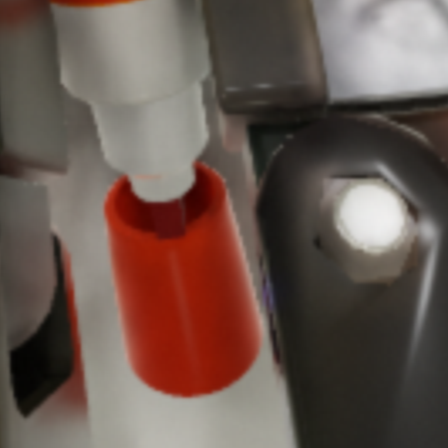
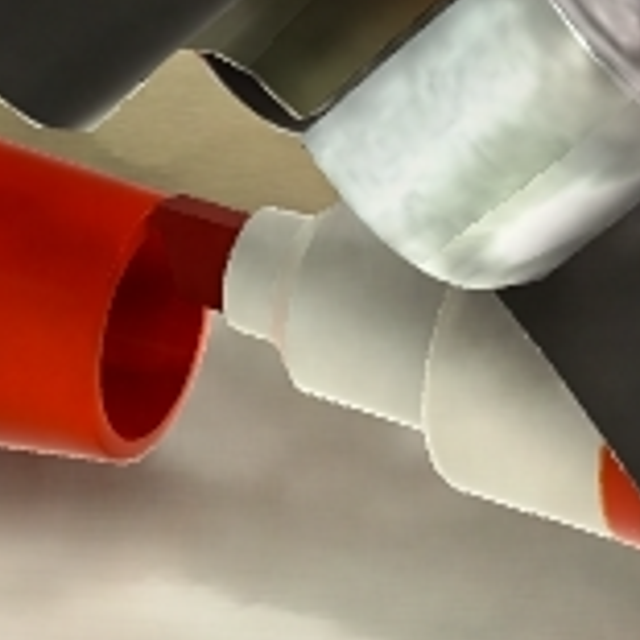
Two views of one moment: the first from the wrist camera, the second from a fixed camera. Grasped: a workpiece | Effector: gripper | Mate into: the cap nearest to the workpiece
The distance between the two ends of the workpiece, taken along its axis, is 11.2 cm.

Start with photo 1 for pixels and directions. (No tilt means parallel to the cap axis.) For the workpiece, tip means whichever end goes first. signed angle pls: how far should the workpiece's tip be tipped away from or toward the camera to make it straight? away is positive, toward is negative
+3°
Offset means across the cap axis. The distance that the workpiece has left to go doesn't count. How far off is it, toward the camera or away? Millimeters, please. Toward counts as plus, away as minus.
+6 mm
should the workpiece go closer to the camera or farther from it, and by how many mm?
farther from the camera, 6 mm
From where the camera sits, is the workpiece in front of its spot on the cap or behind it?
in front
